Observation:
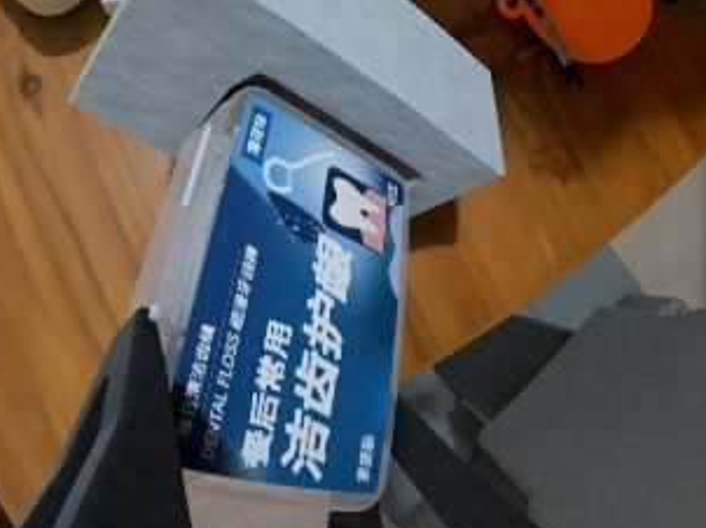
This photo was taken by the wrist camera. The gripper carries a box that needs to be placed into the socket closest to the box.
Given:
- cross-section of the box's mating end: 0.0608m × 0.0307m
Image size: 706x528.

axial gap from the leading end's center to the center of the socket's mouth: 1.6 mm

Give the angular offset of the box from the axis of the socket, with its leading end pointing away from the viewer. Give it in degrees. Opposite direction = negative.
0

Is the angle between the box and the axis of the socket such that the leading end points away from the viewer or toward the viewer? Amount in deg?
0°
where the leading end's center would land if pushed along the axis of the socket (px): (301, 146)

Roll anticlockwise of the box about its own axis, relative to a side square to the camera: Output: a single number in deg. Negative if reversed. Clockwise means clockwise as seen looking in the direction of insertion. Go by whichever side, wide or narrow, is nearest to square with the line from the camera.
-33

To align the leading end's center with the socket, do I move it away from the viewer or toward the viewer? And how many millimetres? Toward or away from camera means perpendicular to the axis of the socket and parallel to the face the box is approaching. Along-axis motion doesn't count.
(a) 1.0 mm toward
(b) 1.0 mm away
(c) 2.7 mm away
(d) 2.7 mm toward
c
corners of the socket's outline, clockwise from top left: (190, 127), (253, 67), (429, 179), (353, 215)
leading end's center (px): (300, 150)
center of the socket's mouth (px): (312, 153)
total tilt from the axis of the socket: 1°
